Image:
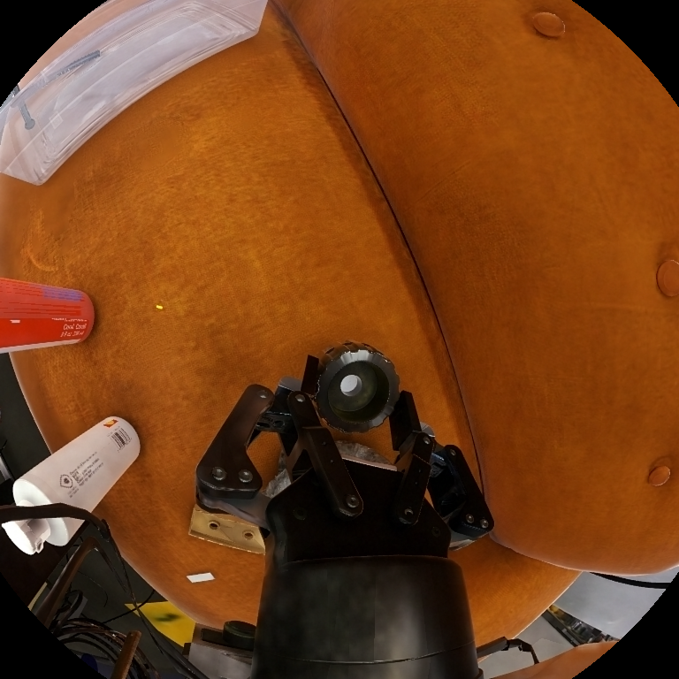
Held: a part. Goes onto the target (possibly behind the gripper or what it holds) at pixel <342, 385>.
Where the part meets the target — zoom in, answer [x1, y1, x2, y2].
[270, 330, 400, 460]
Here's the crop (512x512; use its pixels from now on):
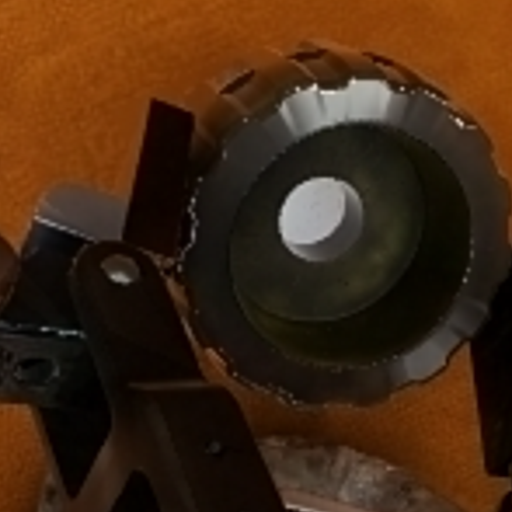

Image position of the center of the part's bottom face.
(304, 203)

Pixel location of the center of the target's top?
(287, 218)

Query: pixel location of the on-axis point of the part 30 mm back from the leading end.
(351, 247)

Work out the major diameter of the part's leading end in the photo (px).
328 px

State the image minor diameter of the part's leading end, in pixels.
307 px

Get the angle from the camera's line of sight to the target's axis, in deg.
18°

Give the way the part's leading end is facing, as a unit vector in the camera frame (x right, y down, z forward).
[-0.23, -0.10, 0.97]

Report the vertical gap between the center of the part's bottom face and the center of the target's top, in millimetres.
8 mm

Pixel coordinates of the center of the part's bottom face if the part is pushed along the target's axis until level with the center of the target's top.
(294, 194)

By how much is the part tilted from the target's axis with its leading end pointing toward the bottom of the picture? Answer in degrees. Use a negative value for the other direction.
-2

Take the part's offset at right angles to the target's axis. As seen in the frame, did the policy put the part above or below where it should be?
Above

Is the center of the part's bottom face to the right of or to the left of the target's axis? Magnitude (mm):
Right, 1 mm

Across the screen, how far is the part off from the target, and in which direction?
1 mm to the right

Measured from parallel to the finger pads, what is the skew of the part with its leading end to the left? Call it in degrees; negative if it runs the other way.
3

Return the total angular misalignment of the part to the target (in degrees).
2°
